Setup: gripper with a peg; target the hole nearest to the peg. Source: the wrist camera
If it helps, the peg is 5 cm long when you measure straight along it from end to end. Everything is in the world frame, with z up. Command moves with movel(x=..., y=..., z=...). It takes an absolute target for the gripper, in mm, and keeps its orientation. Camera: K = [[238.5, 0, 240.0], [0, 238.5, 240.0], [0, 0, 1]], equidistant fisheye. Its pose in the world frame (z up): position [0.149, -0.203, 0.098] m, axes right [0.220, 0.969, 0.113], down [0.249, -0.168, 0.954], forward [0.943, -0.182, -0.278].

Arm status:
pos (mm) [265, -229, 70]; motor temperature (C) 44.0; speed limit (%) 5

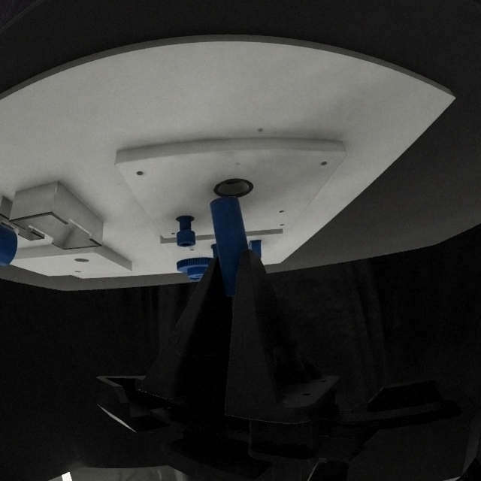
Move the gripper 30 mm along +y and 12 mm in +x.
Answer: movel(x=277, y=-199, z=70)

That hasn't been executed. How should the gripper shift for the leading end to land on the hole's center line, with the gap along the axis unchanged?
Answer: movel(x=266, y=-223, z=70)
